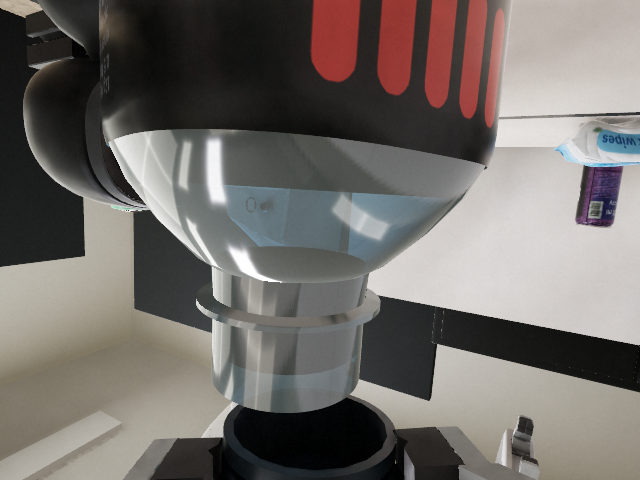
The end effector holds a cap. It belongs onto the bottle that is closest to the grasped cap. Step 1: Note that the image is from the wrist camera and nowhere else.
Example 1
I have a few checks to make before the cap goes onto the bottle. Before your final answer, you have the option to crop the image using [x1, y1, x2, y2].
[80, 110, 450, 480]
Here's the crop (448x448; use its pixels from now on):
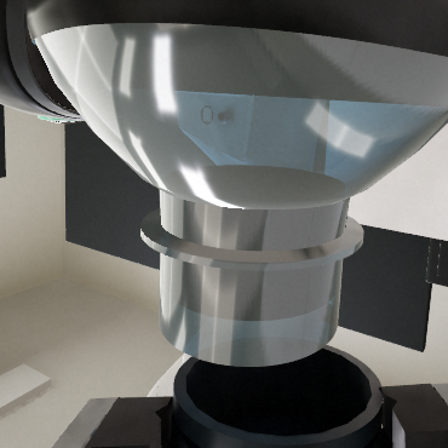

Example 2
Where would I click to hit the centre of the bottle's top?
(250, 313)

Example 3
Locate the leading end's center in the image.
(279, 377)

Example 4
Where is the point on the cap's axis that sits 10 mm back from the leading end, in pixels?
(276, 429)

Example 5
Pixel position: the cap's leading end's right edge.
(380, 381)

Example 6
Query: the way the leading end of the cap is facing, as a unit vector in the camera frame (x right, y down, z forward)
[0.06, -1.00, 0.00]

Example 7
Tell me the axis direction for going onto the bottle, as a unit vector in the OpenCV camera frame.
[0.06, -0.99, -0.13]

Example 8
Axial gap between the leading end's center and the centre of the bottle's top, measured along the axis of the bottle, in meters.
0.013 m

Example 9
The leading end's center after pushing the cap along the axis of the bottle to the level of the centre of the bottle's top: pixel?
(283, 314)

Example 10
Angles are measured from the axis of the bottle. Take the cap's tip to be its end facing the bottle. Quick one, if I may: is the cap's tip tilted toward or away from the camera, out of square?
Away

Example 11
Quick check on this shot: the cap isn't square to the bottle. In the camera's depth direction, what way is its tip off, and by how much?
Away from the camera, 8°

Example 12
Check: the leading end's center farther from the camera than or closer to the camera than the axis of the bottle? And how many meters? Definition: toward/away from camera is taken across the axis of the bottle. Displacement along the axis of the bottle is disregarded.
0.000 m
